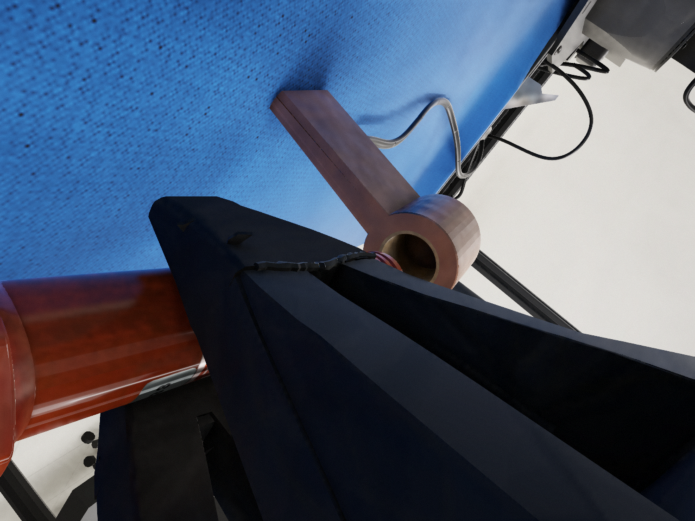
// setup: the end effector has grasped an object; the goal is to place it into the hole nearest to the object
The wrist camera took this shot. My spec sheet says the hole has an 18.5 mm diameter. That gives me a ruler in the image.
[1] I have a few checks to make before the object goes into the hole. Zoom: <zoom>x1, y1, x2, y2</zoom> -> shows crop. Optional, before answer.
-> <zoom>290, 160, 490, 360</zoom>
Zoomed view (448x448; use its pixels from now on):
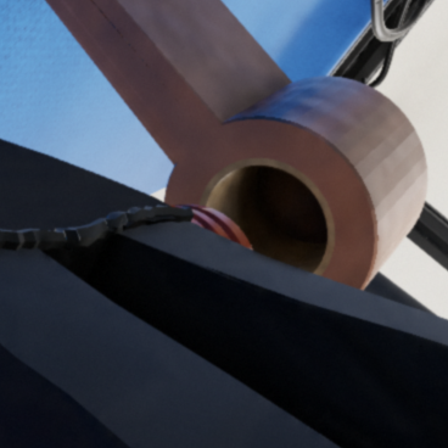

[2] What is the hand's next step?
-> Tilt the object's back end 5° right and 14° down in the image, pivoting on its leading end. Shift the object 3.8 mm left and 5.3 mm down in the image. Then guide it straight in.
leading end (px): [195, 278]
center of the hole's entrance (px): [264, 228]
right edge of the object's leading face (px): [262, 292]
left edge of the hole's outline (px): [204, 218]
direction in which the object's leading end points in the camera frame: [0.52, -0.05, 0.85]
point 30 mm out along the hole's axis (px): [174, 305]
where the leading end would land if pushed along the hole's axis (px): [291, 197]
